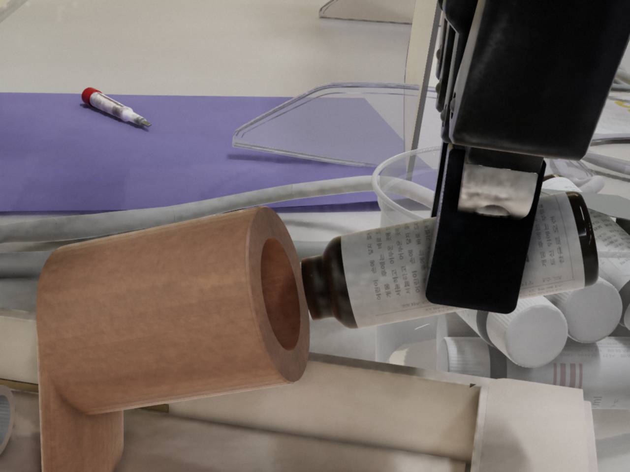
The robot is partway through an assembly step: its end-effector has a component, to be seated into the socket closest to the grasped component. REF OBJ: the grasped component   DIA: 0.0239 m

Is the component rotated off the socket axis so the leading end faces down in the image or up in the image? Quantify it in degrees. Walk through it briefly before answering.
Leading end at (308, 289)
50 mm back along its center line: (507, 252)
If it were straight, that would be at (506, 254)
The difference has a component of 2.0 px up in the image
At about 4.13 px/mm, that's 2.0 / 4.13 = 0.5 mm
Its rear end leans asin(0.5 / 50) = 1° that way, so its leading end points down in the image
Answer: 1 degree down
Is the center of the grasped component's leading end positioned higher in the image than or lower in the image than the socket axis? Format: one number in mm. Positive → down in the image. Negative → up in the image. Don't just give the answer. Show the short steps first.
Leading end at (308, 289), socket at (281, 293)
Gap along the axis ≈ 7.6 mm
Pushed straight in, it lands at (280, 294)
Its miss has a component of 0.6 px down in the image
Scale that way ≈ 3.94 px/mm
Offset = 0.6 / 3.94 = 0.2 mm
Answer: +0.2
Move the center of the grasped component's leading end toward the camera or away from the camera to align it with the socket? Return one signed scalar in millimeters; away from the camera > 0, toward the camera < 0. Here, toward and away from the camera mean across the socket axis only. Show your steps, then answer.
Leading end at (308, 289), socket at (281, 293)
Gap along the axis ≈ 7.6 mm
Pushed straight in, it lands at (280, 294)
Its miss has a component of 1.3 px toward the camera
Scale that way ≈ 1.19 px/mm
Offset = 1.3 / 1.19 = 1.1 mm
Answer: +1.1
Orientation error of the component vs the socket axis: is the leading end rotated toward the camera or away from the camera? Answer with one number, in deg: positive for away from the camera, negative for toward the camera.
-8
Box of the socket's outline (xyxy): [260, 237, 300, 350]
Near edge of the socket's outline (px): (263, 296)
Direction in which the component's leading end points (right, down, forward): [-0.97, 0.19, 0.13]
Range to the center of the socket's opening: 26.9 cm
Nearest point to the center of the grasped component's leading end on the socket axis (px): (309, 288)
